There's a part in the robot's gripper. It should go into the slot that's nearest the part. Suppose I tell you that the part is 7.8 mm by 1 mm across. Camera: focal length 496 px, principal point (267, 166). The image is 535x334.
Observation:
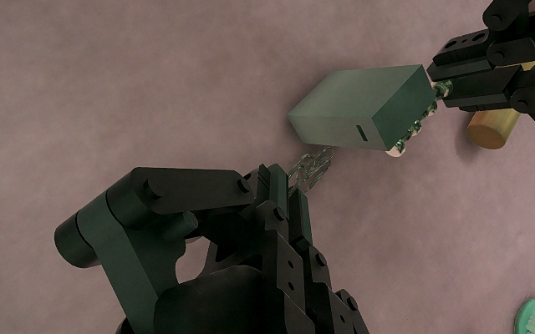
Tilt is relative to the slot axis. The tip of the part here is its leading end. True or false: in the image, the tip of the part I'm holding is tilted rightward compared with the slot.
False

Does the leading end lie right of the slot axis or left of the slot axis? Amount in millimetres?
8 mm left

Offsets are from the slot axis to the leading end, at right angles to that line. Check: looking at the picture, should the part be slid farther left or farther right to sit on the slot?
Farther right

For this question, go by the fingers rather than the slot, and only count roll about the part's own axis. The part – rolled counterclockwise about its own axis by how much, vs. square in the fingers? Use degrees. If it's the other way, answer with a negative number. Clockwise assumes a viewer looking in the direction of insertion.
-4.1

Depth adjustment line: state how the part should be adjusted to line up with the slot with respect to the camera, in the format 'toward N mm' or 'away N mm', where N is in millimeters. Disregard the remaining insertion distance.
away 3 mm

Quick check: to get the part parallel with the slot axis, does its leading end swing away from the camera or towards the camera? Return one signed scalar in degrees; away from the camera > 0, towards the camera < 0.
+1.0
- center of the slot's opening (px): (362, 133)
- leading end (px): (312, 156)
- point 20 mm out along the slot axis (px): (334, 162)
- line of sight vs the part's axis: 64.3°
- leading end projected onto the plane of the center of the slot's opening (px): (350, 117)
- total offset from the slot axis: 9 mm
